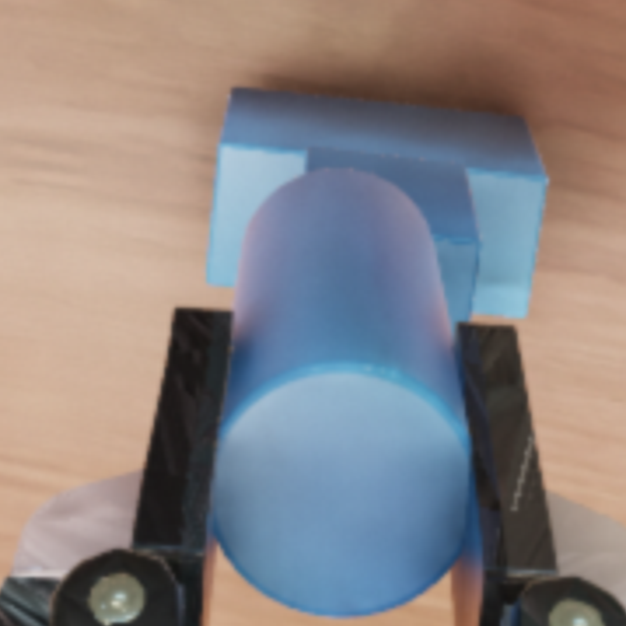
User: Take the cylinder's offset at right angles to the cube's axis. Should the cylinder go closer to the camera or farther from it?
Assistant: Farther

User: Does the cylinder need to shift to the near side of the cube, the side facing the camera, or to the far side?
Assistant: far

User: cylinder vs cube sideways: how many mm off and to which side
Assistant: 6.4 mm, left

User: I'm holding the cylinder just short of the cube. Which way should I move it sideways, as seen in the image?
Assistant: Right.

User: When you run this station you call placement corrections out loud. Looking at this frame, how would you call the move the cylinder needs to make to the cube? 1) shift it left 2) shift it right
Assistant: 2

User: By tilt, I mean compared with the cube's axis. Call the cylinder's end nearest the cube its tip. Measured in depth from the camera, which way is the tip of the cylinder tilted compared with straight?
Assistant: Away from the camera
